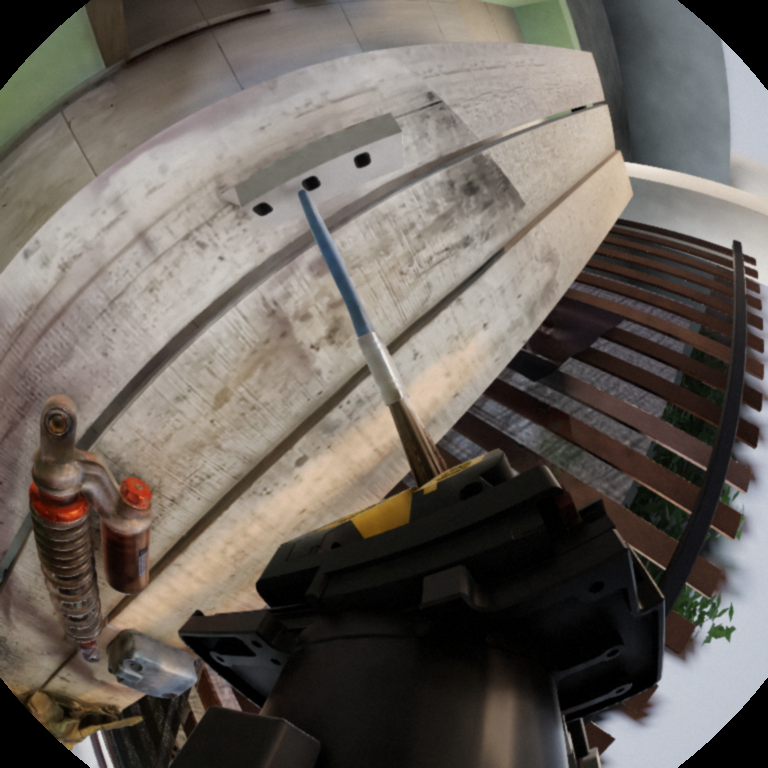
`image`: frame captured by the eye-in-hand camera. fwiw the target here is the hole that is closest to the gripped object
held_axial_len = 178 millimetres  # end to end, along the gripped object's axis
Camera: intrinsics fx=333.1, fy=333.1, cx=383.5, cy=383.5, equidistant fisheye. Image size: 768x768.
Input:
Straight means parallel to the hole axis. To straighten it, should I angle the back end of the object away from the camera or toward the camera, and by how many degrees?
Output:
Away from the camera, 11.8 degrees

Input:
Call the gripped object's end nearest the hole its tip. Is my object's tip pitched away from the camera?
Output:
Yes.

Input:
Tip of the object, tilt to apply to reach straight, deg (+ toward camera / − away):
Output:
11.8°

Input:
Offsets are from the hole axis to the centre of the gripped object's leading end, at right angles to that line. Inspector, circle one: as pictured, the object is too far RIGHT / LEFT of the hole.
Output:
Left

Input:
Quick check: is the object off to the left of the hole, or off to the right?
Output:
It's off to the left.
